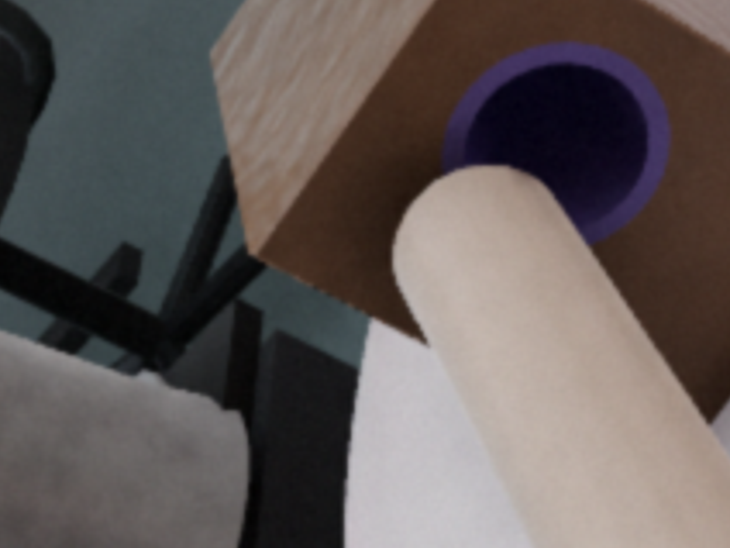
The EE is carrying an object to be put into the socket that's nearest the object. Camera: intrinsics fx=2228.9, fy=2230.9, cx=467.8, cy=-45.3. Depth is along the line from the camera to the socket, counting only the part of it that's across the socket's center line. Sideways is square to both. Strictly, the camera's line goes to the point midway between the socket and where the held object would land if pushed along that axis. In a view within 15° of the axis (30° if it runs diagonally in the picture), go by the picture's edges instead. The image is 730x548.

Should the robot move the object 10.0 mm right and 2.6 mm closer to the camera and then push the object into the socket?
No. Tilt the object's rear end 5 deg left and 4 deg closer to the camera, pivoting on its leading end. Then make that move, and guide it straight in.
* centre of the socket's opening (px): [557, 149]
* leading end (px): [472, 234]
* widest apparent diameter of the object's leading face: 171 px
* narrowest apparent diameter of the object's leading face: 141 px
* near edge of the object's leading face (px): [442, 168]
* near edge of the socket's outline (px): [523, 72]
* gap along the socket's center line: 3.0 mm
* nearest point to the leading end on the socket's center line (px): [564, 164]
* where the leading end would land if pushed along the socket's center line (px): [466, 218]
